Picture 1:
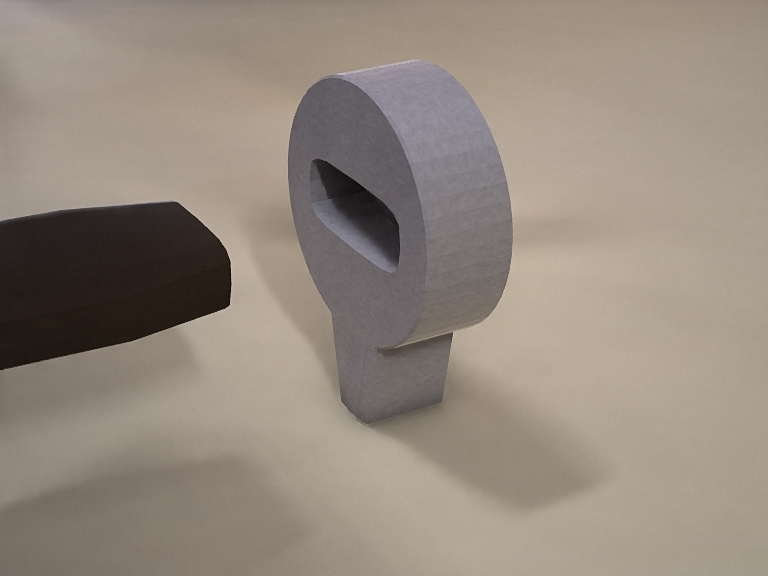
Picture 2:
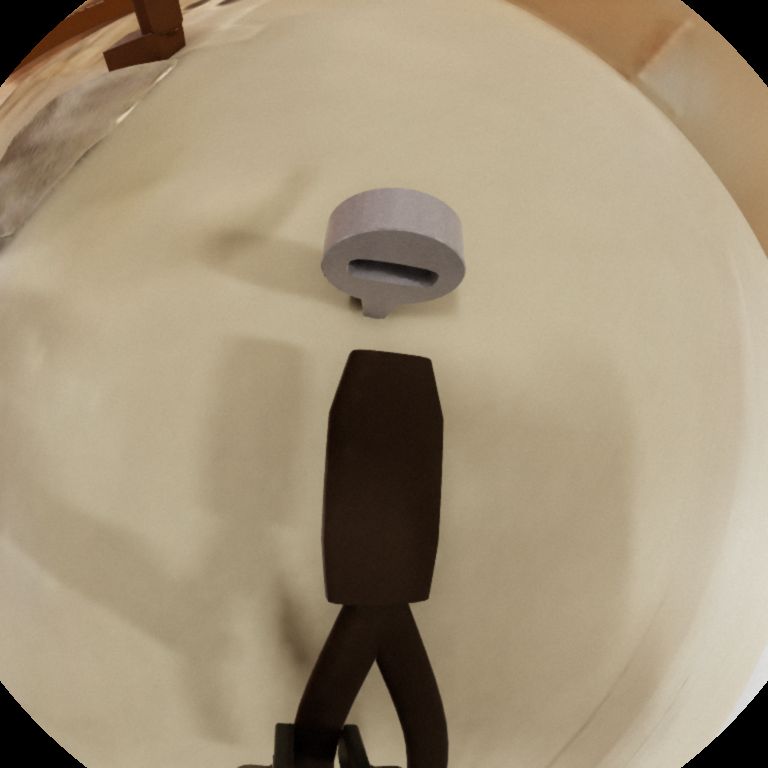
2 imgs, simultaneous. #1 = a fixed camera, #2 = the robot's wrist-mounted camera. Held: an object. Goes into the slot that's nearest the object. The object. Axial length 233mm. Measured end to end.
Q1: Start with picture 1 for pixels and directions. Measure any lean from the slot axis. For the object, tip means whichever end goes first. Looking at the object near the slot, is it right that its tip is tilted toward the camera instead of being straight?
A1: No
